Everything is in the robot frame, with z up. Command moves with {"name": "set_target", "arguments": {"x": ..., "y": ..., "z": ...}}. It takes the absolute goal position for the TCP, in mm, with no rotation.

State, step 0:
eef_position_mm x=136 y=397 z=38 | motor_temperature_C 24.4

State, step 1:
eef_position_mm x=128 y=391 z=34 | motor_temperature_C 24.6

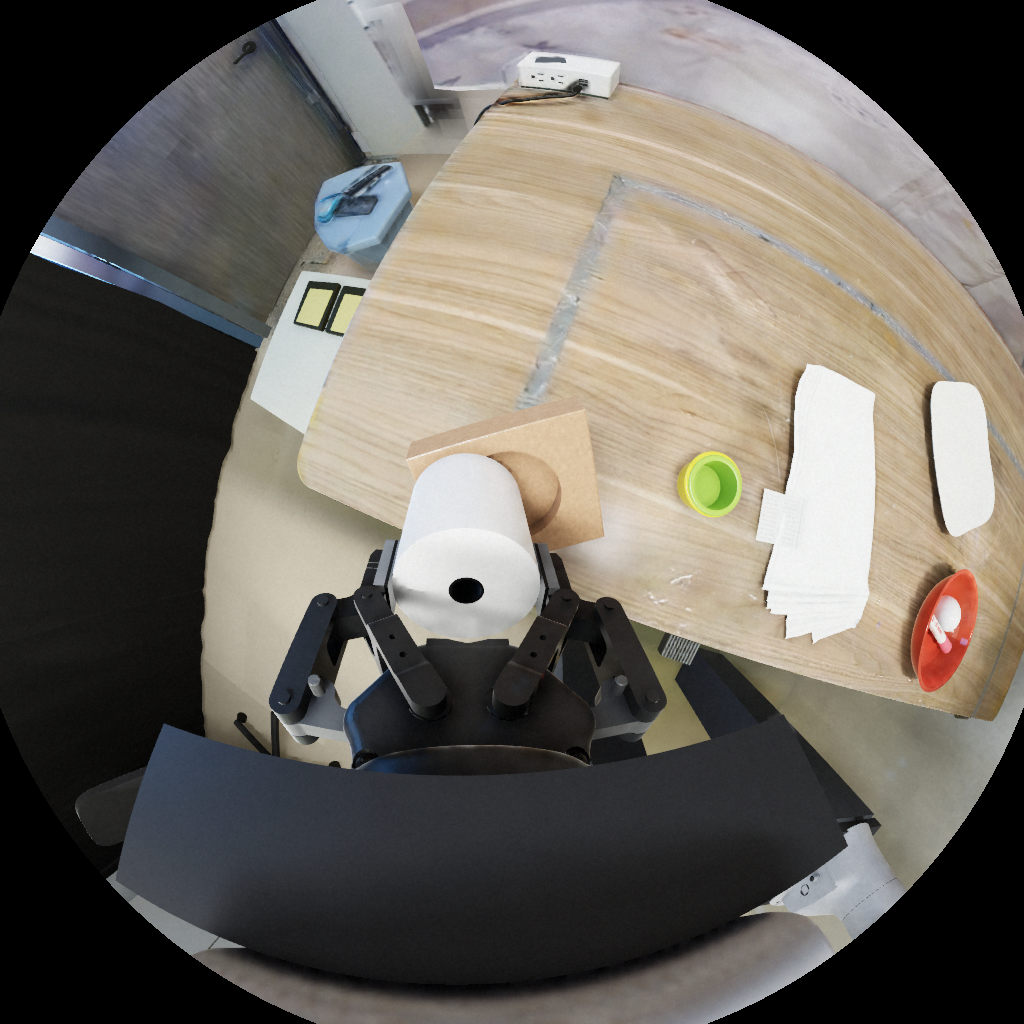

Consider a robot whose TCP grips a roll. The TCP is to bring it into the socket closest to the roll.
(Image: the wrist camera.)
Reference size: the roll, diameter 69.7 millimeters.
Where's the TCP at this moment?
x=128 y=391 z=34
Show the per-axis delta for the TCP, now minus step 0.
x=-8 y=-6 z=-4
